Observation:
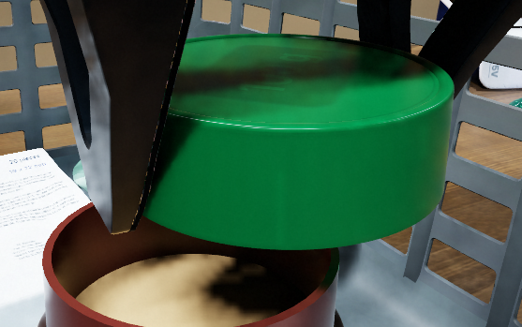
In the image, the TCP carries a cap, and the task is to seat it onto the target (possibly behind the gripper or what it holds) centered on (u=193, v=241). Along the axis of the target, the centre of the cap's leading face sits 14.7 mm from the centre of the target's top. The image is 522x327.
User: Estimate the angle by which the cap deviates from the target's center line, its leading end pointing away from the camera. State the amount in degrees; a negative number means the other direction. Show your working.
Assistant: Leading end at (275, 162)
20 mm back along its center line: (278, 70)
If it were straight, that would be at (280, 69)
The difference has a component of 0.7 px closer to the camera
At about 1.25 px/mm, that's 0.7 / 1.25 = 0.6 mm
Its tail end leans asin(0.6 / 20) = 2° that way, so its leading end points farther from the camera
So: 2
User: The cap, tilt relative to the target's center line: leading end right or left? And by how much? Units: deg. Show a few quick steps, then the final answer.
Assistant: Leading end at (275, 162)
20 mm back along its center line: (278, 70)
If it were straight, that would be at (280, 69)
The difference has a component of 2.0 px left
At about 5.03 px/mm, that's 2.0 / 5.03 = 0.4 mm
Its tail end leans asin(0.4 / 20) = 1° that way, so its leading end points right
So: Right, 1°
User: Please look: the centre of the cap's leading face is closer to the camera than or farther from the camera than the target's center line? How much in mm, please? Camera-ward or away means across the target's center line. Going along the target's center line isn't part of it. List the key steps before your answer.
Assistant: Leading end at (275, 162), target at (193, 241)
Gap along the axis ≈ 14.7 mm
Pushed straight on, it lands at (271, 225)
Its miss has a component of 19.0 px farther from the camera
Scale that way ≈ 2.38 px/mm
Offset = 19.0 / 2.38 = 8.0 mm
So: Farther, 8.0 mm
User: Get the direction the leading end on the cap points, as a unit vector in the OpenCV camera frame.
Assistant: [-0.01, 0.95, 0.32]
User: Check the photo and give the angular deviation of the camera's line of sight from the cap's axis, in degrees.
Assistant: 66°
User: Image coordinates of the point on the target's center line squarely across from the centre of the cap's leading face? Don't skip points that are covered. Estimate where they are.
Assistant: (193, 175)
